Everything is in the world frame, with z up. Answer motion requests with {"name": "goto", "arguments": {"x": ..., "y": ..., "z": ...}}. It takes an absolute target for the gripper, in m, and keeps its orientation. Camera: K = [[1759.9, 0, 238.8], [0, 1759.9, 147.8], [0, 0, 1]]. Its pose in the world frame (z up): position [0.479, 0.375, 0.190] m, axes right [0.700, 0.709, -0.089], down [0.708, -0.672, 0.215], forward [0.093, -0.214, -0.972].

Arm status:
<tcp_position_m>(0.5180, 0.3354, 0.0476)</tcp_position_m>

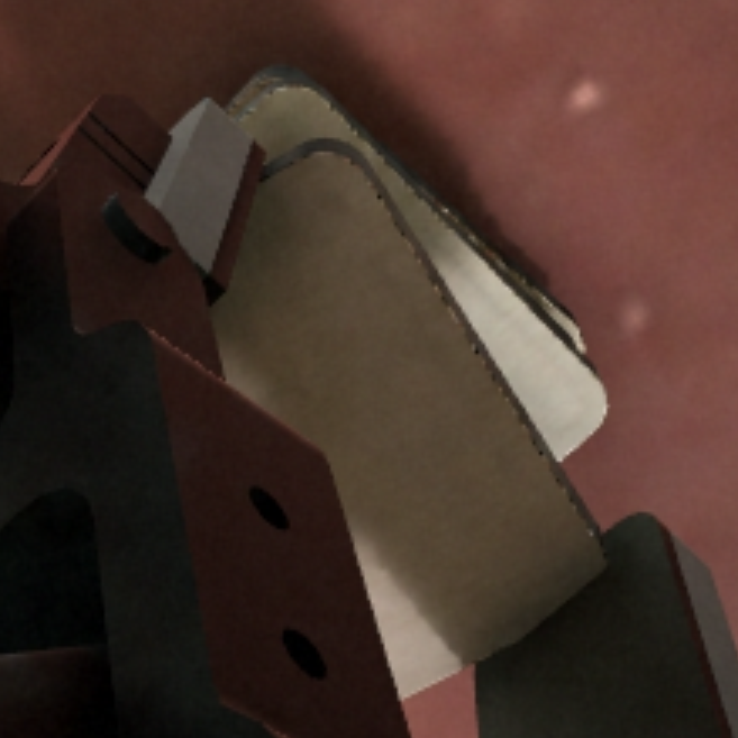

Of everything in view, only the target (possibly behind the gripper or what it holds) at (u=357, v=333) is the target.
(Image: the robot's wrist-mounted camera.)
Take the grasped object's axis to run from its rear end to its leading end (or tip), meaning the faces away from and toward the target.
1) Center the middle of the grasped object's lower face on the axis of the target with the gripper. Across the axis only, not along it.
{"name": "goto", "arguments": {"x": 0.5178, "y": 0.3363, "z": 0.0476}}
